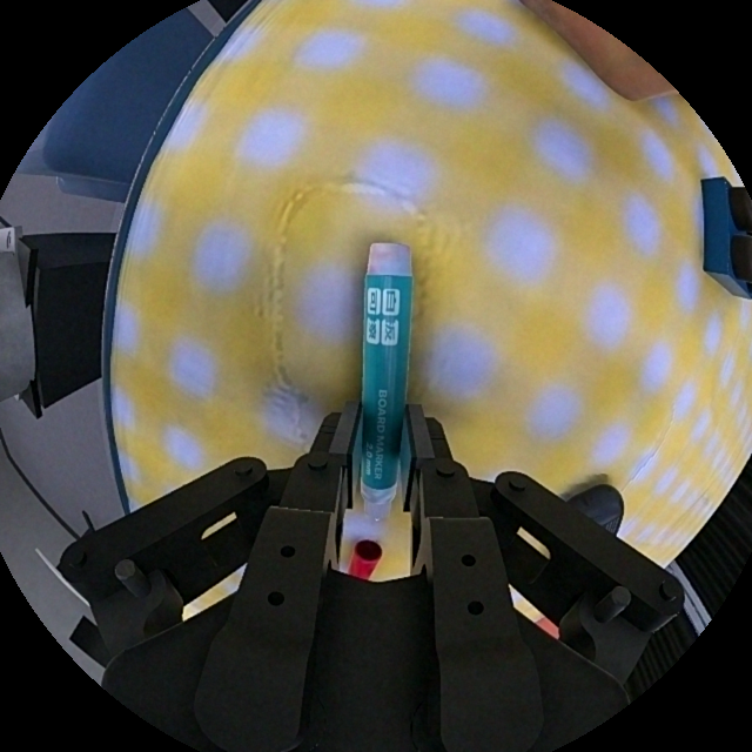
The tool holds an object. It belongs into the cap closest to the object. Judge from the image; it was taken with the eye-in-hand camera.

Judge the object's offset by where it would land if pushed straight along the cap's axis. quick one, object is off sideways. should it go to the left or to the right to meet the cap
to the right

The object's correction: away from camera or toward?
Away from the camera.

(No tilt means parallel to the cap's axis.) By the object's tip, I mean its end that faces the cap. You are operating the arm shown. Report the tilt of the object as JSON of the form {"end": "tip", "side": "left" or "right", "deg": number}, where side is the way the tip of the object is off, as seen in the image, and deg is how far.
{"end": "tip", "side": "right", "deg": 10}

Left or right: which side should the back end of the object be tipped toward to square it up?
Right
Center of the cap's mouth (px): (368, 550)
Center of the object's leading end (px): (376, 519)
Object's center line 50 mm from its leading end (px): (381, 434)
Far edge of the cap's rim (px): (371, 541)
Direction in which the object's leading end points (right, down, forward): [-0.04, 0.94, 0.34]
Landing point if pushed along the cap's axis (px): (364, 553)
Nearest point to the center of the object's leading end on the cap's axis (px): (381, 516)
